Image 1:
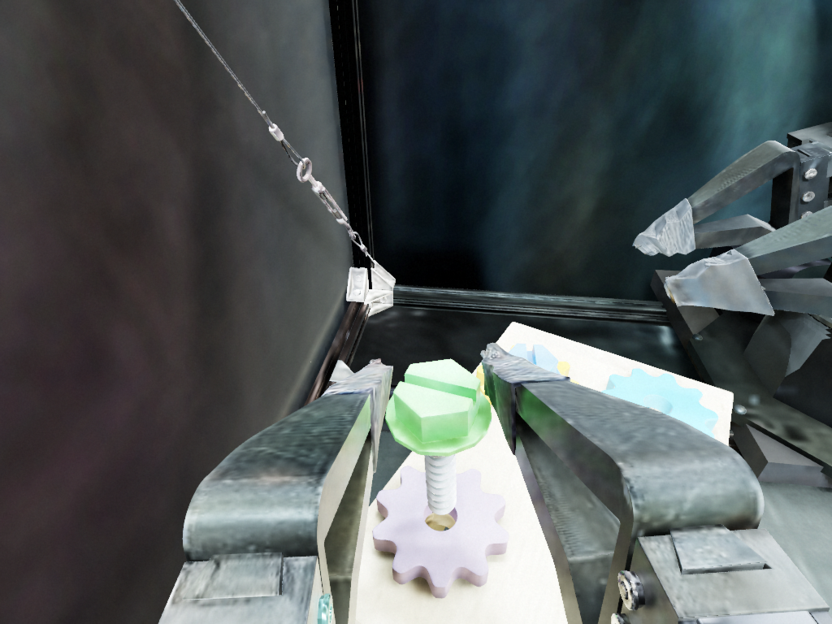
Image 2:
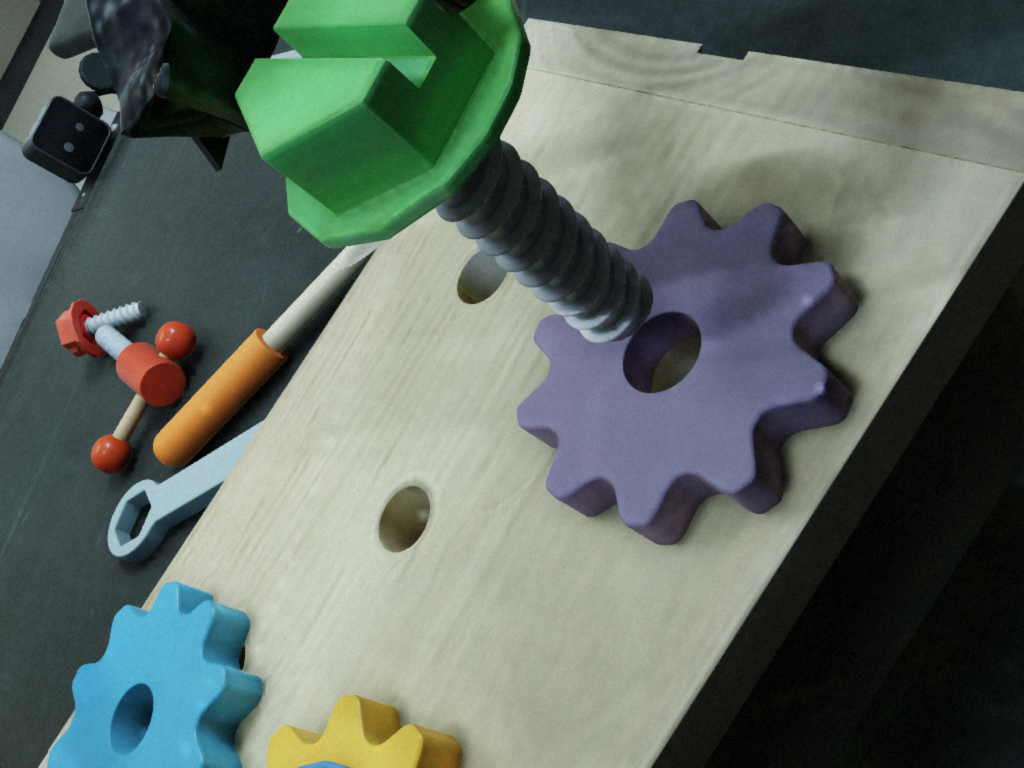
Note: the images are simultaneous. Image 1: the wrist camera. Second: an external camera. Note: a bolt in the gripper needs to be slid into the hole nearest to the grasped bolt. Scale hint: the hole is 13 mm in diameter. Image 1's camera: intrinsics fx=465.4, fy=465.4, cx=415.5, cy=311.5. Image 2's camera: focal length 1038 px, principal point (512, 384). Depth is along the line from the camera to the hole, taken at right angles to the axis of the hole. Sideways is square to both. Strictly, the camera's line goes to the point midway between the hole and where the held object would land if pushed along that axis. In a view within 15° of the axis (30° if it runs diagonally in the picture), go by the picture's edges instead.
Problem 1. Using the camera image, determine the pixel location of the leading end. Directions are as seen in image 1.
(441, 502)
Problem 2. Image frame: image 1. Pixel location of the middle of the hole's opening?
(440, 514)
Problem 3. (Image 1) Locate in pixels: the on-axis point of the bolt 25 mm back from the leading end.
(440, 459)
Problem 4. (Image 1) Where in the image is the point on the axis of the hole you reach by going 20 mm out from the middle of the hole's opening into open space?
(441, 483)
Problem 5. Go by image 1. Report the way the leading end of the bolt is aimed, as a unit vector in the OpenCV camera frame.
[0.05, 0.83, 0.56]
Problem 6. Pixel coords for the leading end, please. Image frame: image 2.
(620, 307)
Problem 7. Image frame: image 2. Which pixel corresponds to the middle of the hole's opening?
(660, 351)
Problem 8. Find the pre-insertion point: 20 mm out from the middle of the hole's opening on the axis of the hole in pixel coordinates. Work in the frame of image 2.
(584, 287)
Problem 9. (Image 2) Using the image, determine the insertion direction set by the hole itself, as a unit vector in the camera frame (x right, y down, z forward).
[0.61, 0.42, 0.67]
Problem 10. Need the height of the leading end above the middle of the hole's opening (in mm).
10.9
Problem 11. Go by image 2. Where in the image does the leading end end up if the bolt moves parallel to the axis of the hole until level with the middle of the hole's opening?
(660, 341)
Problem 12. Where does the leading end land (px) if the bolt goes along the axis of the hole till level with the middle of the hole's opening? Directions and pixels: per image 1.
(441, 519)
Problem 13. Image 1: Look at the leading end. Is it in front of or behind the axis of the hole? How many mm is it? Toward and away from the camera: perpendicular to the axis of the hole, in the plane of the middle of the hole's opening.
1.8 mm in front
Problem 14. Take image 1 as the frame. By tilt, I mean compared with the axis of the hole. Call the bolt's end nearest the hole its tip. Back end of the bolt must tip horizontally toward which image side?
Right
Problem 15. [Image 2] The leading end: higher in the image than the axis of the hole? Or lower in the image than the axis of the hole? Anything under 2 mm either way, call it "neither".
neither
